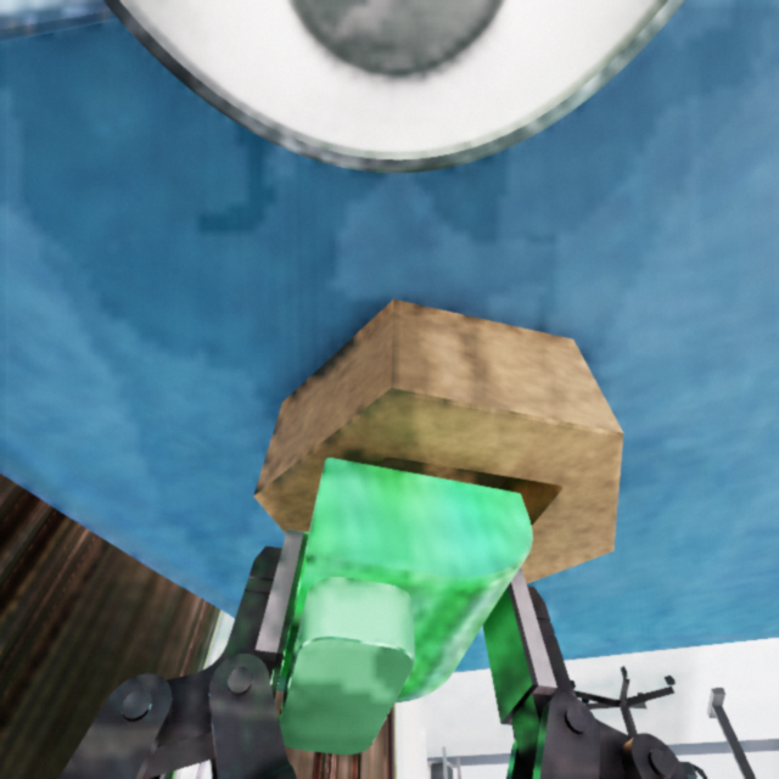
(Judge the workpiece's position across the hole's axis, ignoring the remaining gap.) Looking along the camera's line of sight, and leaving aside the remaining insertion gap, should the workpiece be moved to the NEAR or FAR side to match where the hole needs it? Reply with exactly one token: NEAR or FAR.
FAR
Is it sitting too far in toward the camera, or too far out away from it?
Too far in toward the camera
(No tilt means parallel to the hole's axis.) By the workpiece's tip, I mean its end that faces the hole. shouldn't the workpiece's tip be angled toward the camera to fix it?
yes
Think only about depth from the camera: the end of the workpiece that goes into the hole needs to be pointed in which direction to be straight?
Toward the camera
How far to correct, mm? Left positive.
-16.5 mm
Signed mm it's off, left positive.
16.5 mm
